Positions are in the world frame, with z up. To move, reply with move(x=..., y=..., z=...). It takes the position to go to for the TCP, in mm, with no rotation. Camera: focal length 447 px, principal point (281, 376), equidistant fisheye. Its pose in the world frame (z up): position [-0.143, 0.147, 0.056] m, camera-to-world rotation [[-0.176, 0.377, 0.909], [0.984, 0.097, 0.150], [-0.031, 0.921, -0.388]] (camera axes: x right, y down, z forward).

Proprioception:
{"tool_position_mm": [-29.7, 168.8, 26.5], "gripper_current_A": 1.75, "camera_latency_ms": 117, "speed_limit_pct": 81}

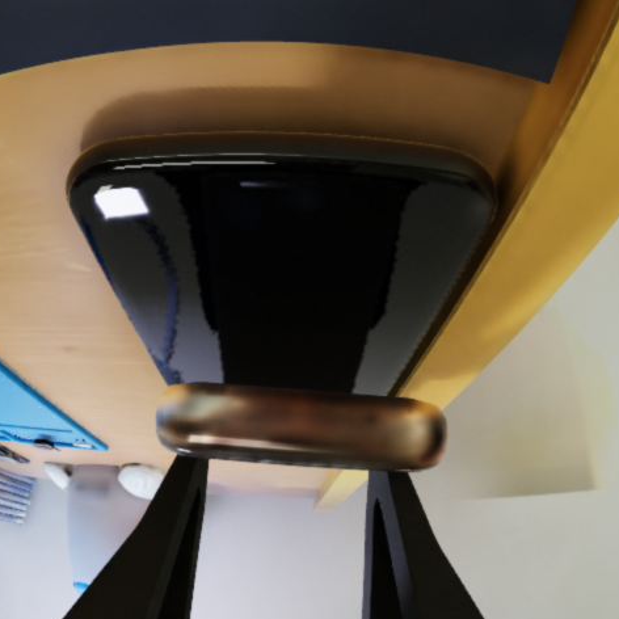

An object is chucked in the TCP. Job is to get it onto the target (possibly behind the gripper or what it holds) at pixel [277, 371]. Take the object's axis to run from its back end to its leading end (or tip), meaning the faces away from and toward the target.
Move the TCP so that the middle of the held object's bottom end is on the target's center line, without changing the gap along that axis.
move(x=-28.9, y=164.4, z=26.5)
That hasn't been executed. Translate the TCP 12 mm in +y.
move(x=-29.7, y=180.8, z=26.5)
